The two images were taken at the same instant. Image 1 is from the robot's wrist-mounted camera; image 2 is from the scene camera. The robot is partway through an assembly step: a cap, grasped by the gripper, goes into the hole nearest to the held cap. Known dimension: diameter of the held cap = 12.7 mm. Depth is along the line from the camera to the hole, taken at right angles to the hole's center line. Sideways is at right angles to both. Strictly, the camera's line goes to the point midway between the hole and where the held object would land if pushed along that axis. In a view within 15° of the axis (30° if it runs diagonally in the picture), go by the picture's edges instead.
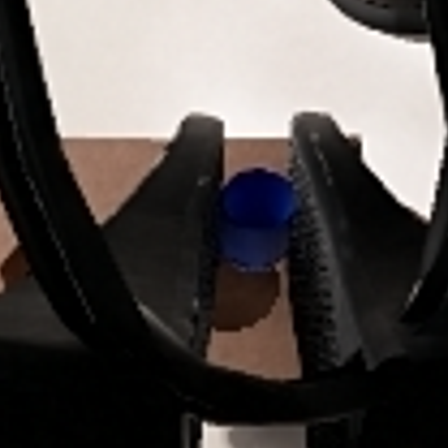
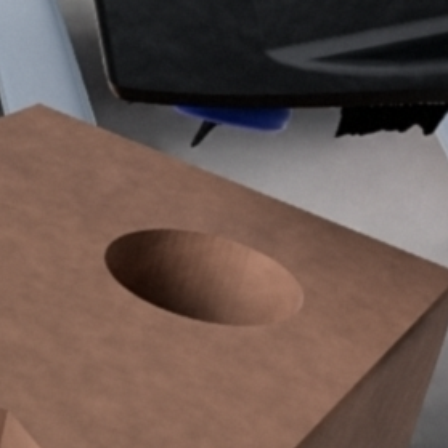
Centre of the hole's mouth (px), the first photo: [231, 285]
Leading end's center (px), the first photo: [254, 246]
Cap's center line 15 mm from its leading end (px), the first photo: [258, 203]
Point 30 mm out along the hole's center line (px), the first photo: [189, 227]
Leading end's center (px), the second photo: [227, 120]
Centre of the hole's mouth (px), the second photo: [205, 274]
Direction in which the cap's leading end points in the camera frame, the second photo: [-0.21, 0.97, 0.12]
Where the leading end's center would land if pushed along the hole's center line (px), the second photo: [197, 239]
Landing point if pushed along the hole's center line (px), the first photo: [266, 267]
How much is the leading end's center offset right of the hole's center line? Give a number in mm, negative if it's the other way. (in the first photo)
+7.1
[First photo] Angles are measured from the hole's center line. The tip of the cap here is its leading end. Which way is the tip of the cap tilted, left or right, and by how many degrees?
Left, 15 degrees
